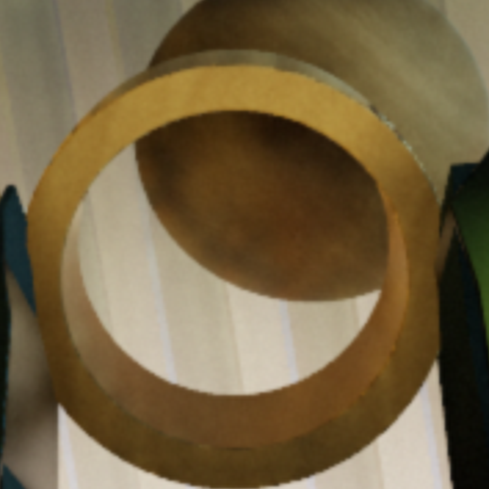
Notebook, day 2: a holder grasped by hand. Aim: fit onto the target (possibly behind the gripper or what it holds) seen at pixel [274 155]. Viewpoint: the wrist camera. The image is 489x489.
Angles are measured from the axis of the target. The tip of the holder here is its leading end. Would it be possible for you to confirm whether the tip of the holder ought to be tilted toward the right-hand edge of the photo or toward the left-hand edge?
It ought to be tilted toward the right-hand edge.
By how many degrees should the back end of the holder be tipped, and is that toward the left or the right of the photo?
13.1°, toward the left.
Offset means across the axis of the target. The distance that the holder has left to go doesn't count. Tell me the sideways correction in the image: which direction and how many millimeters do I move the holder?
Right, 3 mm
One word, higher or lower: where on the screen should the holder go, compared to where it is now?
higher
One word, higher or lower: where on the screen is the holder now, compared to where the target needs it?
lower
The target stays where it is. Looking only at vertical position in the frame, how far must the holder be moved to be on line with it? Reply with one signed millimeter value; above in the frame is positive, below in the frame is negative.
+9 mm
